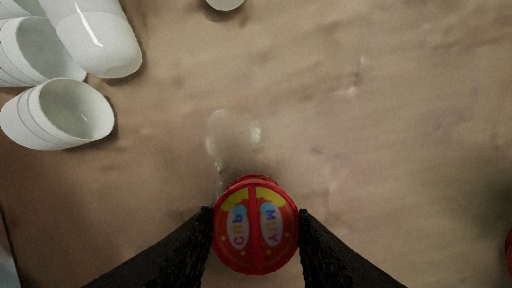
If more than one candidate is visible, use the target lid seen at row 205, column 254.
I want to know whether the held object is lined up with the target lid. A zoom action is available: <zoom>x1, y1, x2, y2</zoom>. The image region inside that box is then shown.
<zoom>170, 120, 330, 280</zoom>
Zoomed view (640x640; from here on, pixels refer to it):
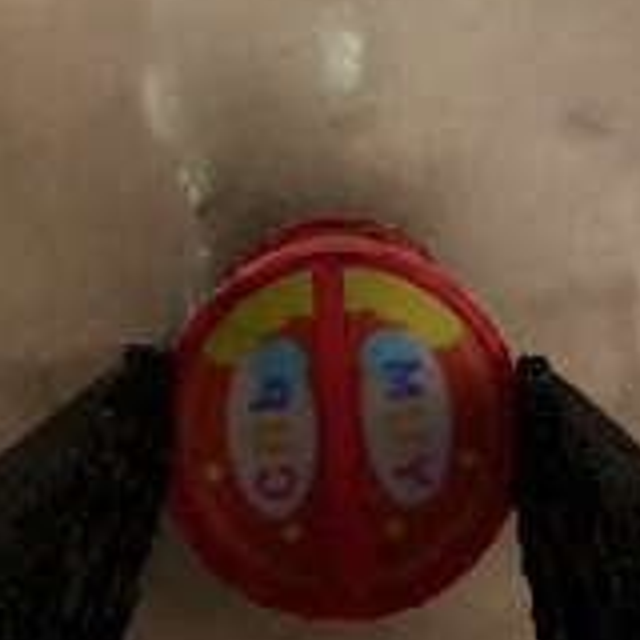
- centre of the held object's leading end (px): (340, 414)
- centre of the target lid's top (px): (337, 343)
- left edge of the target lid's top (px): (209, 342)
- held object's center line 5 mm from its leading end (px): (340, 430)
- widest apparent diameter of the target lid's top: 257 px
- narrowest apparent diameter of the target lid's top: 251 px
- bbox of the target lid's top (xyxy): [210, 216, 464, 471]
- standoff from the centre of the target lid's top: 38.4 mm
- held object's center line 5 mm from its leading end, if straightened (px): (340, 430)
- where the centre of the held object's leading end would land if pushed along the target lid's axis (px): (341, 330)
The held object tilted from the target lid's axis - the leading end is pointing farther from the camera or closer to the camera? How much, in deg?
farther, 1°
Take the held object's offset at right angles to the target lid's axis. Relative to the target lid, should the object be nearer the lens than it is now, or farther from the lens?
Farther
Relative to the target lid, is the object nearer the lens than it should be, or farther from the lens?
Nearer
